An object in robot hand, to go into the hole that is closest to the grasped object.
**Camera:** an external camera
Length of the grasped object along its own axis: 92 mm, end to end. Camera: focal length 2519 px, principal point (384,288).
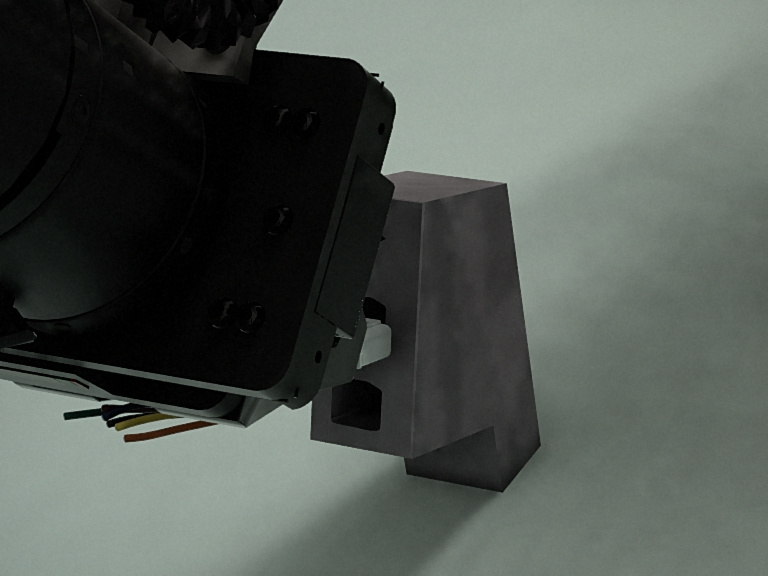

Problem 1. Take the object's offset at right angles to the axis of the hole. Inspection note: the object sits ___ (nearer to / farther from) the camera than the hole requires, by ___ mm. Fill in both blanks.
Nearer to, 1.7 mm
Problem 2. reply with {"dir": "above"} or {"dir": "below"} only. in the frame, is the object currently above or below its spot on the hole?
{"dir": "below"}
